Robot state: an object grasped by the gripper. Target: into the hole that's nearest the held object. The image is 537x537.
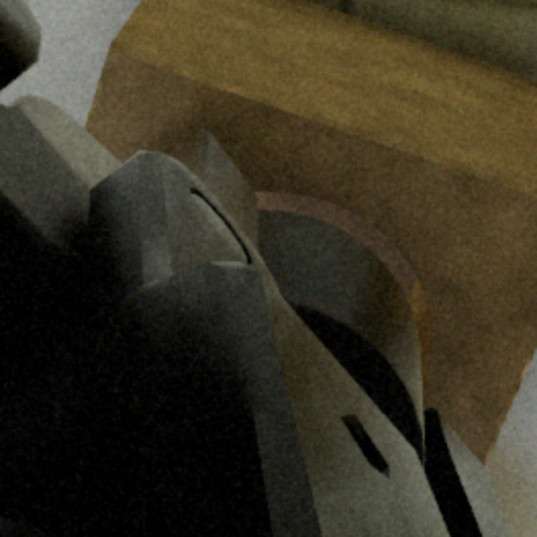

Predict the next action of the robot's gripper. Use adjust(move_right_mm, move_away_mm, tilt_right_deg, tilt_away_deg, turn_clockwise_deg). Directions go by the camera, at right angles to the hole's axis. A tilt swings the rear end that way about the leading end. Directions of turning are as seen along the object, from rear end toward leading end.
adjust(0.3, 6.6, 0, 4, 0)
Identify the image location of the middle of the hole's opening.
(272, 342)
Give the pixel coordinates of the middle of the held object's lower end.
(267, 352)
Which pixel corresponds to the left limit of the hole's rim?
(112, 318)
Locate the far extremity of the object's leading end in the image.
(245, 490)
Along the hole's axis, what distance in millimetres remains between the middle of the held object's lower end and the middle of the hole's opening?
16.2 mm
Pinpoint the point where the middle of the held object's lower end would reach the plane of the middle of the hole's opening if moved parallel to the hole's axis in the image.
(278, 282)
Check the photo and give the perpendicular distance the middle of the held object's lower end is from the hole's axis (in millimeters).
6.6
